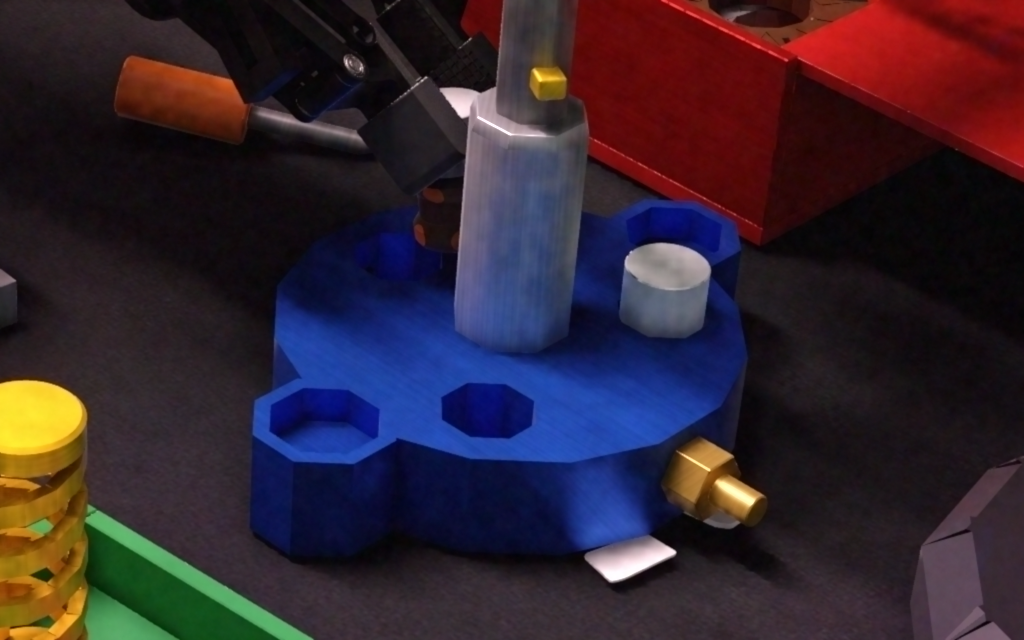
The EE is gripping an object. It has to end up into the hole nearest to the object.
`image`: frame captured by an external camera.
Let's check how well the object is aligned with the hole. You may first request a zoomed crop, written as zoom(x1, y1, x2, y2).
zoom(260, 60, 610, 410)
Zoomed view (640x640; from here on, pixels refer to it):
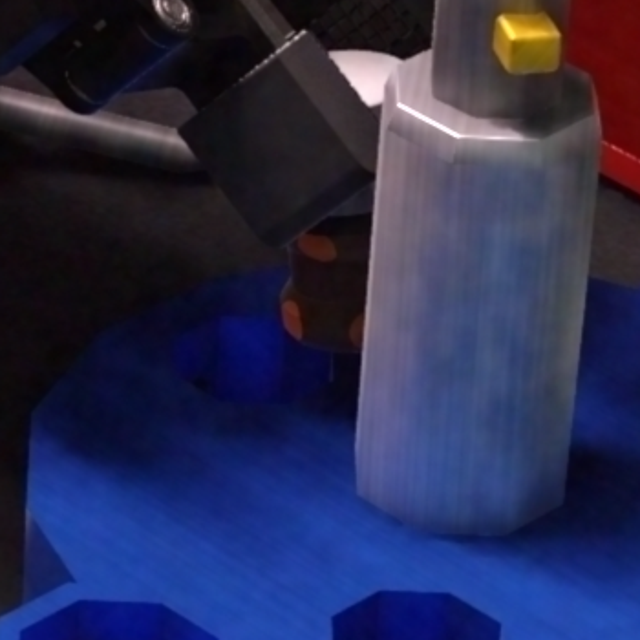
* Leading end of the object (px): (360, 324)
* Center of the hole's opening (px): (253, 359)
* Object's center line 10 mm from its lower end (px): (352, 246)
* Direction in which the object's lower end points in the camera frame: [0.08, 0.89, 0.45]
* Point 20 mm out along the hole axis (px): (263, 213)
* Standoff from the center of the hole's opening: 6 mm
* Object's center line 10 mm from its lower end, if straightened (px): (366, 251)
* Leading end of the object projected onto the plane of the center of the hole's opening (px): (356, 365)
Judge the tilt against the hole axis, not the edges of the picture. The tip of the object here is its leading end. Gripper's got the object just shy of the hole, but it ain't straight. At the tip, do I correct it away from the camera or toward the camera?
Away
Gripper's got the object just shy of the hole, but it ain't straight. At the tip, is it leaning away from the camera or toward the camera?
Toward
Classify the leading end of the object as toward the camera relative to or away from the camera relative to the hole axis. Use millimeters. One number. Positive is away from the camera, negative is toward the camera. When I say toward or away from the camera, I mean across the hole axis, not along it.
0
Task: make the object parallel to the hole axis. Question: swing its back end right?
Yes
